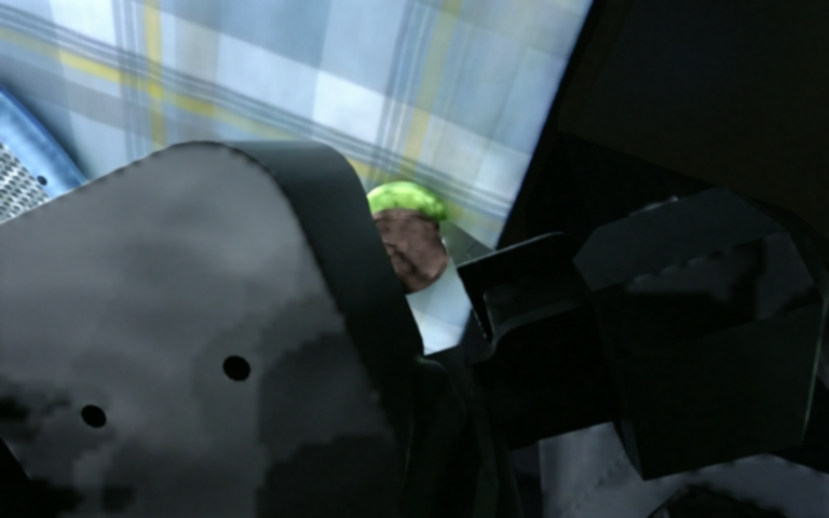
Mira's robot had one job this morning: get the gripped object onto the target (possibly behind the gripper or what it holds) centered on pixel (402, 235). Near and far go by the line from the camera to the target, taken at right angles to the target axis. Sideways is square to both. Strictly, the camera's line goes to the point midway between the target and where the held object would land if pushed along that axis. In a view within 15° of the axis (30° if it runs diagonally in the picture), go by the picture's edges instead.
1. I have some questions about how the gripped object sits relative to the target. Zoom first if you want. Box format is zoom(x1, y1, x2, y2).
zoom(300, 150, 510, 360)
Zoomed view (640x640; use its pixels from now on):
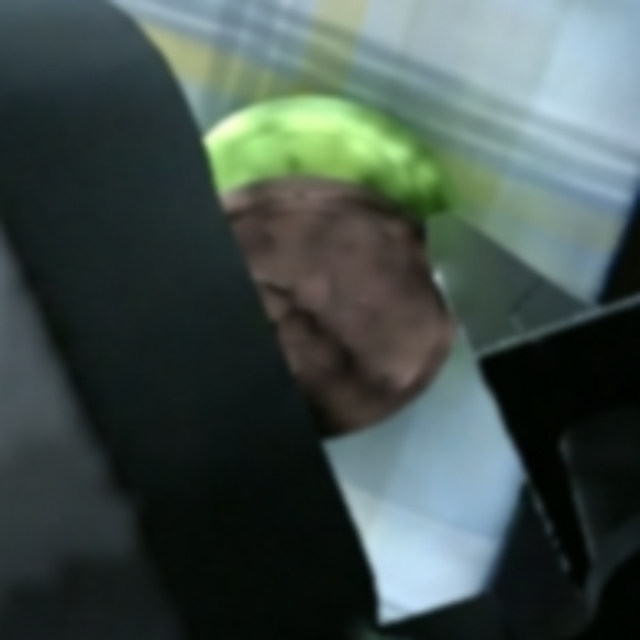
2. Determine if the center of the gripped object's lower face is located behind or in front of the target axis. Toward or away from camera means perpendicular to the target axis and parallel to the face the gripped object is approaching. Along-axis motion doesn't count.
behind
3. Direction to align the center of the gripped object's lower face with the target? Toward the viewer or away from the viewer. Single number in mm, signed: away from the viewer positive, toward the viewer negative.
-4
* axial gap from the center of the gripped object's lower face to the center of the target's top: 6 mm
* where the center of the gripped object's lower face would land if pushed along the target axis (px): (308, 282)
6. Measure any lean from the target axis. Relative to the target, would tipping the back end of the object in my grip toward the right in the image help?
No
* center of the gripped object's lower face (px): (298, 304)
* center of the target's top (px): (313, 258)
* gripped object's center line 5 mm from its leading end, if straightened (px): (290, 322)
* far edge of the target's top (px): (262, 374)
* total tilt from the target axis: 11.2°
